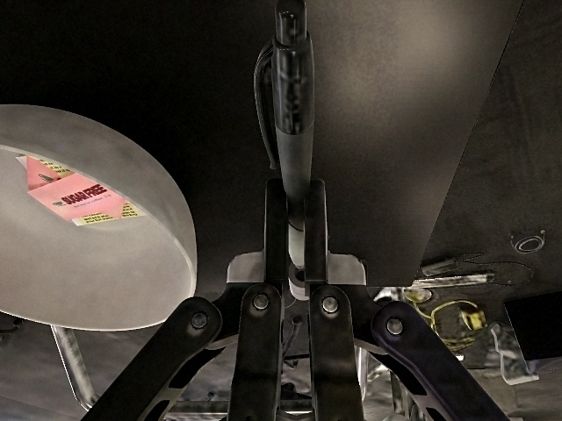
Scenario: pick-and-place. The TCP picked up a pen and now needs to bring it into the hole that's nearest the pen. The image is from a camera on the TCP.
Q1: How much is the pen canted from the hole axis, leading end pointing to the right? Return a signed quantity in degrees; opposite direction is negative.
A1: 0
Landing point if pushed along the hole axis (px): (299, 276)
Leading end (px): (299, 265)
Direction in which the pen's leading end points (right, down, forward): [0.05, 0.47, 0.88]

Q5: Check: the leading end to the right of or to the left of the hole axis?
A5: Left

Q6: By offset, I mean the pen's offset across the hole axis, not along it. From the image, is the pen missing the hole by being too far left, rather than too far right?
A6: Yes
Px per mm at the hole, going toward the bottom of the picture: 1.7

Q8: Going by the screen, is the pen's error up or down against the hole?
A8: The error is down on the screen.
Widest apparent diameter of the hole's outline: 18 px
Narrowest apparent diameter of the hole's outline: 18 px

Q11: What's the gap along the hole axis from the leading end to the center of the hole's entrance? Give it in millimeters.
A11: Hard to tell from nearly end-on: probably 19 to 43 mm. A side view would help.
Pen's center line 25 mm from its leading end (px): (298, 246)
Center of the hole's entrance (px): (303, 272)
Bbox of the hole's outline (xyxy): [294, 263, 312, 281]

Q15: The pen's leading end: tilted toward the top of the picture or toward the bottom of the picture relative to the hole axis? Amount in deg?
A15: Down, 4°

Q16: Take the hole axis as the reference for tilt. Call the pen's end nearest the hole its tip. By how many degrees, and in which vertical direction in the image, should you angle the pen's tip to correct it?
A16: 4° up
